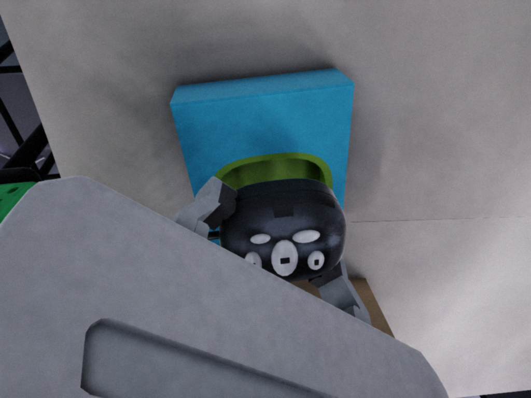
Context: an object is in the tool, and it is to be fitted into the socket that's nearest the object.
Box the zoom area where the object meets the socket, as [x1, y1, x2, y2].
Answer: [180, 110, 380, 310]
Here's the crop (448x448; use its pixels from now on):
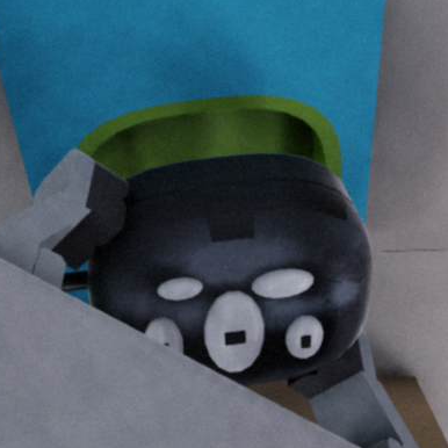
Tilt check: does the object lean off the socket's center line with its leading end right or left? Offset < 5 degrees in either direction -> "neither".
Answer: neither
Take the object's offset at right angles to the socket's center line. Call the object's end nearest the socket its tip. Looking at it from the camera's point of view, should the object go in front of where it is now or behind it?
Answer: behind
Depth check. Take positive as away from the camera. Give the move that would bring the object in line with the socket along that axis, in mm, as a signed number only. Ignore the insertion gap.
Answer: +0.9
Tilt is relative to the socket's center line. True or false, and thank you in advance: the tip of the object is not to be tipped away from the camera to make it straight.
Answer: True
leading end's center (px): (220, 244)
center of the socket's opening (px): (207, 200)
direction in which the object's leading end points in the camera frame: [-0.10, -0.55, 0.83]
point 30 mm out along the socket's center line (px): (223, 271)
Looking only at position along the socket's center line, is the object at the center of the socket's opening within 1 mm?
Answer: no
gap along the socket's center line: 20.7 mm
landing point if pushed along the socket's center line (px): (209, 197)
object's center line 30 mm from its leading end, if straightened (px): (241, 329)
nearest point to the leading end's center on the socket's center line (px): (217, 247)
